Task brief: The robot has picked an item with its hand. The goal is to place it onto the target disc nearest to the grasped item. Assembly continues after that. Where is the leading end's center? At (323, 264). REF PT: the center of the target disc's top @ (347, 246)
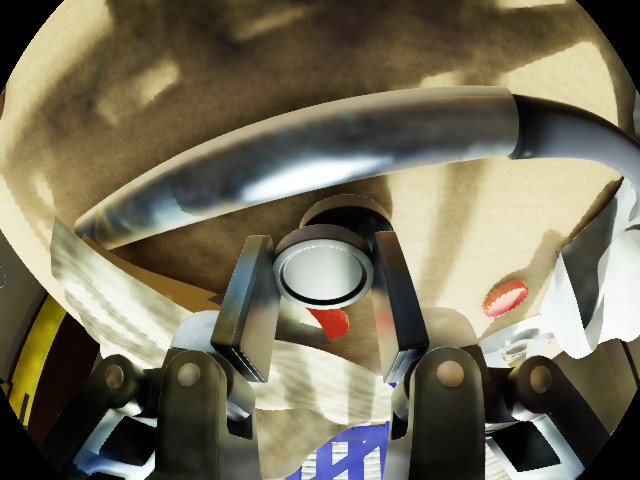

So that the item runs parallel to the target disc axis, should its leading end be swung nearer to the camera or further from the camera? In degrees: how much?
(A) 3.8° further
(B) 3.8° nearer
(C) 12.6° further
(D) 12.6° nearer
B
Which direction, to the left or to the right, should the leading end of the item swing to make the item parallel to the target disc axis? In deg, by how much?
0.3° left
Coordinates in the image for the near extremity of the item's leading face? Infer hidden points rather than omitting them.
(318, 223)
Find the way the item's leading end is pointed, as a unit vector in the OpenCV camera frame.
[0.02, -0.62, 0.78]
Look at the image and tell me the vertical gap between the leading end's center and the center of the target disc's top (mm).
4.4
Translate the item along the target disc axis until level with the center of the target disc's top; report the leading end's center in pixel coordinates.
(323, 254)
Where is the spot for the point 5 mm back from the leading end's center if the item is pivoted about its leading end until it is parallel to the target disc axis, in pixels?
(323, 276)
